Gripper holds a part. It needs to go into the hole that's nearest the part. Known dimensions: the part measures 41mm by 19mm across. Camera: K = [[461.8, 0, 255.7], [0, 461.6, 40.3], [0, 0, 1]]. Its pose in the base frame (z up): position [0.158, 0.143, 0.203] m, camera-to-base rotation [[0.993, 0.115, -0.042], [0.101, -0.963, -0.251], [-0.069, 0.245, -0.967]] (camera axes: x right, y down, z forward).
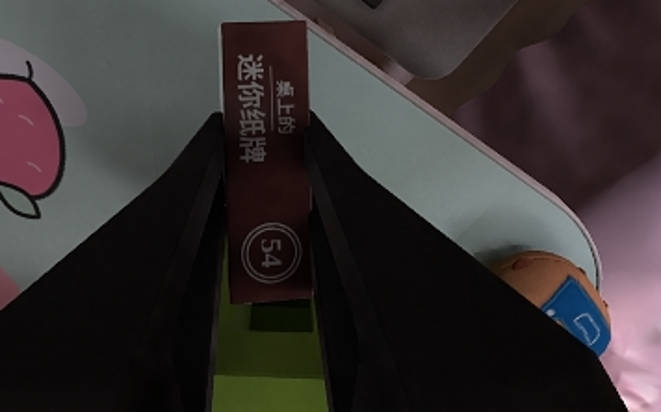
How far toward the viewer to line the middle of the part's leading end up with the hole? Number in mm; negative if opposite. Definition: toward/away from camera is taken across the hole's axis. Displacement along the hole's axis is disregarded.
-27.2

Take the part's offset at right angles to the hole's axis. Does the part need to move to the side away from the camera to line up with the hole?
Yes

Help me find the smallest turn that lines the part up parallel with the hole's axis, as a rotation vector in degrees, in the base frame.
[13, 2, 0]

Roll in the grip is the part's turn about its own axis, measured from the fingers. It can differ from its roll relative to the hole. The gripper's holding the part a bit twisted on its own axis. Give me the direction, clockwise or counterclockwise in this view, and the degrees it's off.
Counterclockwise, 7°

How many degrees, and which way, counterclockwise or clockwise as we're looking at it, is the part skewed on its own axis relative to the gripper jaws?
7 degrees counterclockwise

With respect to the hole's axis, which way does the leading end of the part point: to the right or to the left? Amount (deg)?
left, 1°

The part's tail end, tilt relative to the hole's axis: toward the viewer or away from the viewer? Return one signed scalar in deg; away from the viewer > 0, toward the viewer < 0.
14

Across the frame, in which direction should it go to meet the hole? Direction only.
right

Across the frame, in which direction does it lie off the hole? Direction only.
left

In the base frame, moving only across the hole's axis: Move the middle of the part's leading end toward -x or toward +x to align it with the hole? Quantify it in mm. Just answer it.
+x, 1.6 mm

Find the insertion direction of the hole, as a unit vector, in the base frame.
[0.15, -0.99, 0.00]

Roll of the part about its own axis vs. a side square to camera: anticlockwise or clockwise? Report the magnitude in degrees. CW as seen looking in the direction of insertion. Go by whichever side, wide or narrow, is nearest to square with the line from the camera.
anticlockwise, 6°

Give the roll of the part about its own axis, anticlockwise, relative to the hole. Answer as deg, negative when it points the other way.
11

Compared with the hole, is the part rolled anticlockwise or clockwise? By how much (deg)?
anticlockwise, 11°
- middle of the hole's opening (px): (275, 273)
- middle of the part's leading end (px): (262, 258)
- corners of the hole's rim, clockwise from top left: (247, 229), (308, 230), (313, 333), (231, 330)
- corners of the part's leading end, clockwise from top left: (224, 228), (285, 224), (315, 298), (229, 306)
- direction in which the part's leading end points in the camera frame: [0.03, 1.00, 0.01]
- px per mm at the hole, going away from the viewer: 2.2
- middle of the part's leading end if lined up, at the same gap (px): (272, 198)
